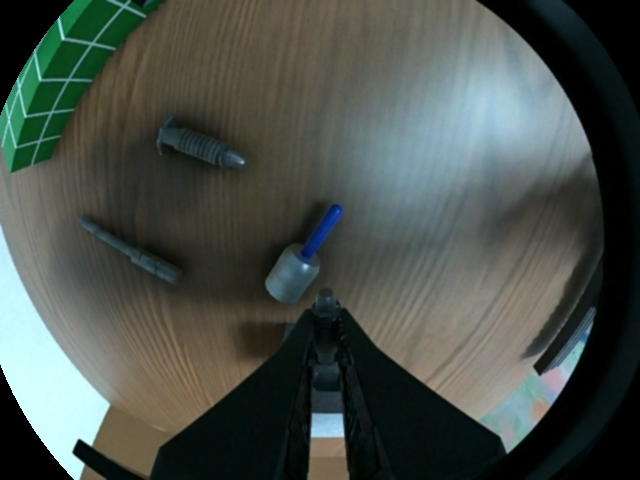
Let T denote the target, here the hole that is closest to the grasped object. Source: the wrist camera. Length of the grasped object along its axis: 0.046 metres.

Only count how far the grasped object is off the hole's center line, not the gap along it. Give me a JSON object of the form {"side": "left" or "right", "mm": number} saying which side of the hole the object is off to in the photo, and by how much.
{"side": "left", "mm": 3.8}
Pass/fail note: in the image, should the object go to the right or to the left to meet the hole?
To the right
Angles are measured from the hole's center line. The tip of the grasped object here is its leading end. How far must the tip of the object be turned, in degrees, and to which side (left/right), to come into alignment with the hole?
4 degrees, left
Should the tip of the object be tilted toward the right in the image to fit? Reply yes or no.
no
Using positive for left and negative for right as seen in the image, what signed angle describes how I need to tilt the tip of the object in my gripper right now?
4°
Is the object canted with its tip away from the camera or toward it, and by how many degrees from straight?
Tip away from the camera, 9°
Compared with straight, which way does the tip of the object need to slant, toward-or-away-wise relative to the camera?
Toward the camera
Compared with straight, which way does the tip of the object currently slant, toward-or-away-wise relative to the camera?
Away from the camera
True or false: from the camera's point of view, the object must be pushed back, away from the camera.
False
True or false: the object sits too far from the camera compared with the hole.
True
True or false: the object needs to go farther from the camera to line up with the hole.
False
